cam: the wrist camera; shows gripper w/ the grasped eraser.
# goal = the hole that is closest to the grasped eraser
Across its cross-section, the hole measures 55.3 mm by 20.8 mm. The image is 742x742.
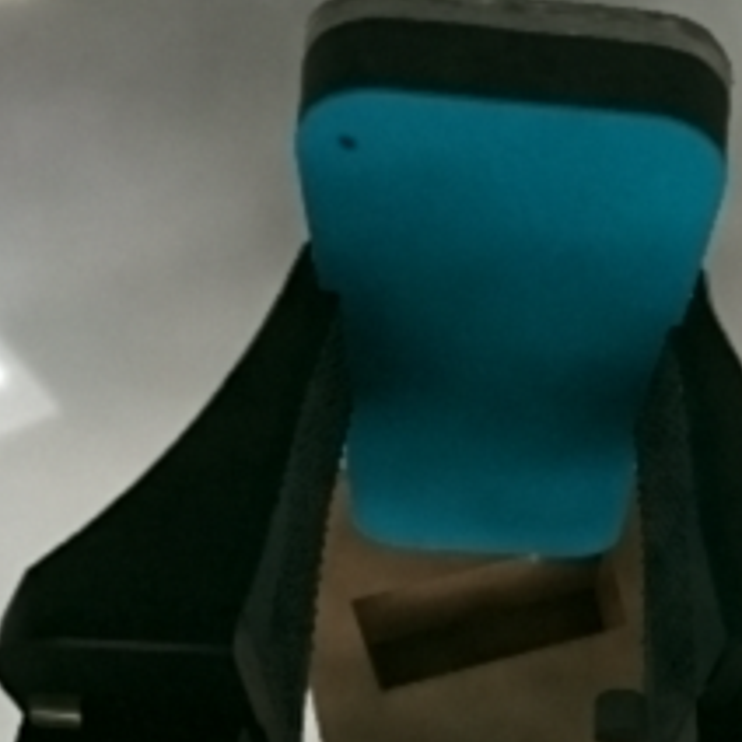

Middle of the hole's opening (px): (493, 611)
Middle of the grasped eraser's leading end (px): (488, 514)
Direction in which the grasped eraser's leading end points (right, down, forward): [-0.10, 0.48, 0.87]
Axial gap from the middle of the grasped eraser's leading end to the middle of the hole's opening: 20.9 mm
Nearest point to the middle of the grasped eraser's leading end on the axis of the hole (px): (494, 572)
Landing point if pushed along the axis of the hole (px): (487, 557)

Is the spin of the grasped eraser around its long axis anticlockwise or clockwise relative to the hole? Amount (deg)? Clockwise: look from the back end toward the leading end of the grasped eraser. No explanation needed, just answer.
Clockwise, 18°

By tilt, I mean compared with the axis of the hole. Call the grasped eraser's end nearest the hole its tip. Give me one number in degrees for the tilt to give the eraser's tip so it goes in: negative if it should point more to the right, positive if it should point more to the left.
-2°

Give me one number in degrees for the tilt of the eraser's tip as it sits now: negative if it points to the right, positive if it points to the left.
+2°

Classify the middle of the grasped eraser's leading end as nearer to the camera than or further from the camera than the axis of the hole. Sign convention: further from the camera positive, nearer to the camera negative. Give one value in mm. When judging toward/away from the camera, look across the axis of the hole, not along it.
12.2

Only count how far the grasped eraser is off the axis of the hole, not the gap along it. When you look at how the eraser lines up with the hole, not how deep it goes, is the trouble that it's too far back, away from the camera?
Yes

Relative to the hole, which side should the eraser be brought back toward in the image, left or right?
Right

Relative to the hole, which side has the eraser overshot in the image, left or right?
Left

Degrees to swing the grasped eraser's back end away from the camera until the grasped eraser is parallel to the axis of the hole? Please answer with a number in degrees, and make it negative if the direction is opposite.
-2

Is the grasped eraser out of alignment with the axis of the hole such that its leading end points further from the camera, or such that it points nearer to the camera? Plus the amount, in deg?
Nearer, 2°
